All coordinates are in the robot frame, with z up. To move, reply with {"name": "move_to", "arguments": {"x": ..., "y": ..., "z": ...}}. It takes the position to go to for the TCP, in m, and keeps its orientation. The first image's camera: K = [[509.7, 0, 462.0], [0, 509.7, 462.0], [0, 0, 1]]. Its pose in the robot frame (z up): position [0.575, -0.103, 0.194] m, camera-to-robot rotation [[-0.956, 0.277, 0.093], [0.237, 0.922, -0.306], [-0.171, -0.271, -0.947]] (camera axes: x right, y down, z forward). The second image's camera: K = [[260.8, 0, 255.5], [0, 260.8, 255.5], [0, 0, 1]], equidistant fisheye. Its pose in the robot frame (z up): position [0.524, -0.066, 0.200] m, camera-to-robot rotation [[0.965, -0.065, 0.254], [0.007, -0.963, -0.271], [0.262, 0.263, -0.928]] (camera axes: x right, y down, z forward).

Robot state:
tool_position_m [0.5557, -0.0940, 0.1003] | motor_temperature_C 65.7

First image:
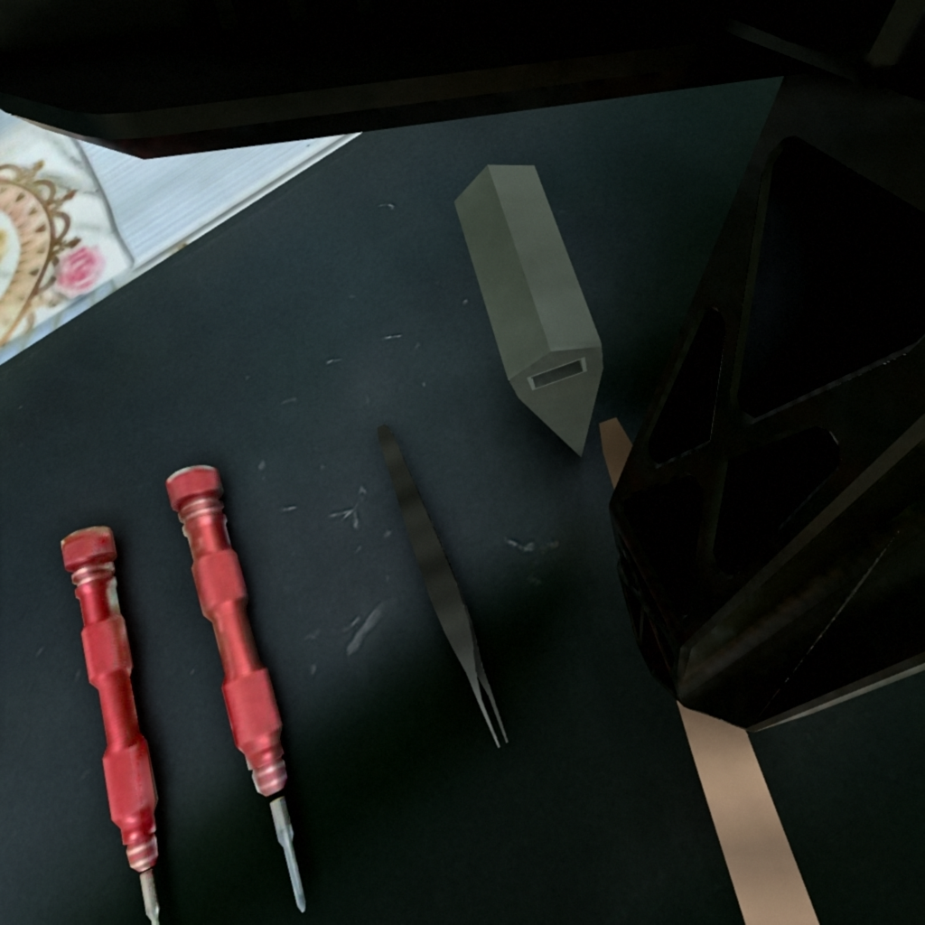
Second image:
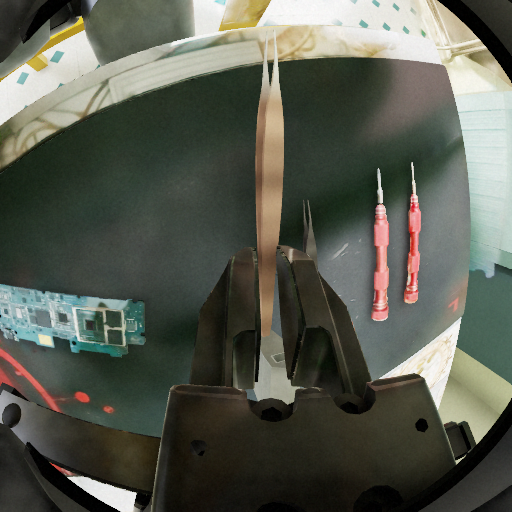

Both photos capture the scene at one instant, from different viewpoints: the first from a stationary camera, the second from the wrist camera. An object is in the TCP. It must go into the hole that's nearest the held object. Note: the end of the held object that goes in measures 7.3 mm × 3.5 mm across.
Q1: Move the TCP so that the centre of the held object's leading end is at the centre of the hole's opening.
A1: {"name": "move_to", "arguments": {"x": 0.5628, "y": -0.1032, "z": 0.1073}}
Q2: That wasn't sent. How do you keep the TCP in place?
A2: {"name": "move_to", "arguments": {"x": 0.5557, "y": -0.0940, "z": 0.1003}}
